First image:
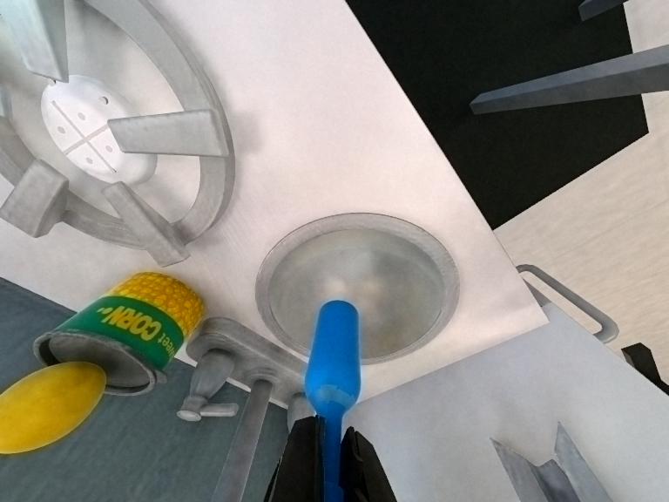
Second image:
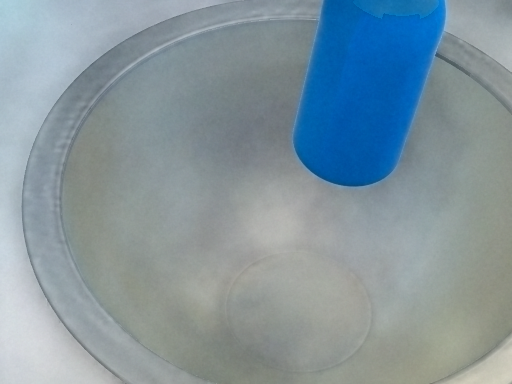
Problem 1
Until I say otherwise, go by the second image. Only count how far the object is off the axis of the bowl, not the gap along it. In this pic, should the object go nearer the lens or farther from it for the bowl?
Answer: Nearer
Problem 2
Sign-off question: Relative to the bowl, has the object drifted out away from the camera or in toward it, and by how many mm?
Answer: Out away from the camera, 10 mm
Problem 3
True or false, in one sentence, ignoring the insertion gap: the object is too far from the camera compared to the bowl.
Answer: True, it is too far from the camera.
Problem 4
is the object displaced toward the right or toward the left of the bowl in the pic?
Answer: toward the right
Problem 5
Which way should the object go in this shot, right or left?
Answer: It should go left.
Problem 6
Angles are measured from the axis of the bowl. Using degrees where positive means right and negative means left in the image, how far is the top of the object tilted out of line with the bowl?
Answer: 5°
